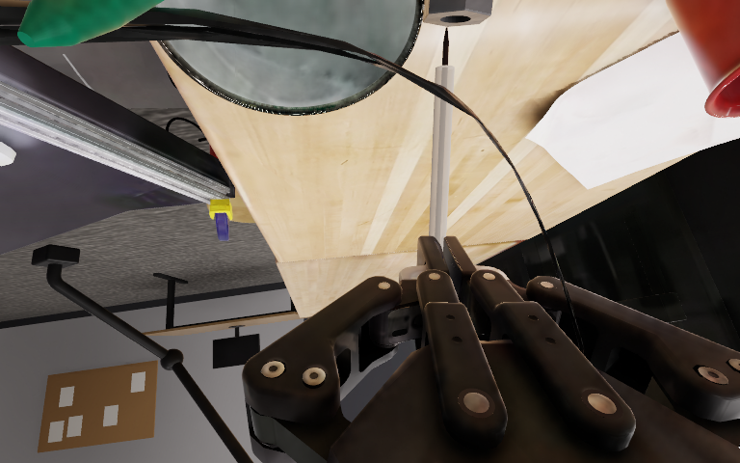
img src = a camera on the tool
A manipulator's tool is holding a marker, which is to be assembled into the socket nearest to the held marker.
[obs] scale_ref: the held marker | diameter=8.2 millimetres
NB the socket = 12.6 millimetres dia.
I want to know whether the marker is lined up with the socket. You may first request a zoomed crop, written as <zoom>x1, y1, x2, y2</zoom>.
<zoom>410, 0, 510, 100</zoom>
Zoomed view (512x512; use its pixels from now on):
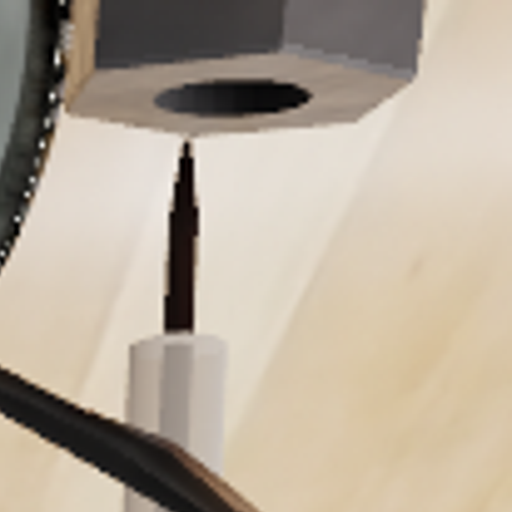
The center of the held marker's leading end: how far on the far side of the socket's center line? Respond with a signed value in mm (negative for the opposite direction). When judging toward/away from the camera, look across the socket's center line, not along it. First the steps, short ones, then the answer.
Leading end at (186, 140), socket at (231, 99)
Gap along the axis ≈ 2.5 mm
Pushed straight in, it lands at (189, 106)
Its miss has a component of 6.2 px further from the camera
Scale that way ≈ 2.97 px/mm
Offset = 6.2 / 2.97 = 2.1 mm
Answer: 2.1
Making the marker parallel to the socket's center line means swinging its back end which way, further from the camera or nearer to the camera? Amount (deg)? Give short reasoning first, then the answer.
If it were straight, the marker would be seen about 79° from end-on
It's seen about 70° from end-on
Its back end leans 79 - 70 = 9° nearer to the camera, so its leading end points further from the camera
Answer: Further, 9 degrees
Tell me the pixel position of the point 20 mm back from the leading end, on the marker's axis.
(175, 396)
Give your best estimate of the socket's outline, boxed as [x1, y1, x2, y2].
[152, 79, 312, 117]
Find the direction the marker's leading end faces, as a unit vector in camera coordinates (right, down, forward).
[0.01, -0.98, -0.18]
